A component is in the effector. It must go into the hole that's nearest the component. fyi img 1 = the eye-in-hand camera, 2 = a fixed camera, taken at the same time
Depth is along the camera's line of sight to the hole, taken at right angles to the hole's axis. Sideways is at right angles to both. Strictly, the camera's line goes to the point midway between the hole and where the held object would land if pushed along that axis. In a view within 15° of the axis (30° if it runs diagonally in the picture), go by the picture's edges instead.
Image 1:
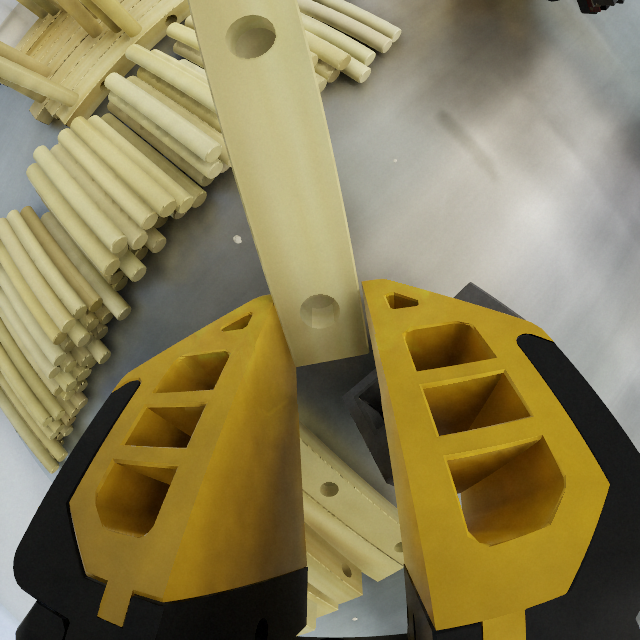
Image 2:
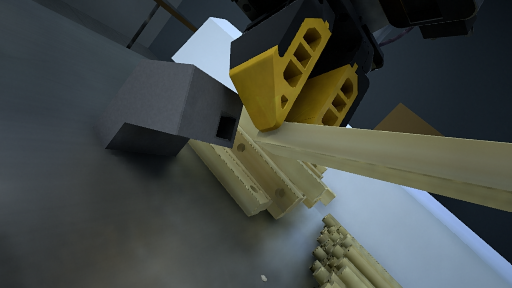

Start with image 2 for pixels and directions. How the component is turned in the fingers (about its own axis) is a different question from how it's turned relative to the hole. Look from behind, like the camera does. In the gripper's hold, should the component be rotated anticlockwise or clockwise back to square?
It should be rotated clockwise by 4 degrees.

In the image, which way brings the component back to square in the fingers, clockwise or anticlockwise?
clockwise

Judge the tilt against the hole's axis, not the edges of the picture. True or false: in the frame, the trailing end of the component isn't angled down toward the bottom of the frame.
True

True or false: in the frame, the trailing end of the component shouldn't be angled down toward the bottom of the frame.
False

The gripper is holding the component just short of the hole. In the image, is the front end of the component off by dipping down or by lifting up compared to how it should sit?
down

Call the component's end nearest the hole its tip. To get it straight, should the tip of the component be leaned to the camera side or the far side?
Lean it 28° to the camera side.

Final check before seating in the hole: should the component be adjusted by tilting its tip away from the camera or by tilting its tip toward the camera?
It should be adjusted by tilting its tip 28° toward the camera.

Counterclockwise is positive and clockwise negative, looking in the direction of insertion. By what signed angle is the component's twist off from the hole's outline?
-15°

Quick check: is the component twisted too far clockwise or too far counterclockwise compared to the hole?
clockwise
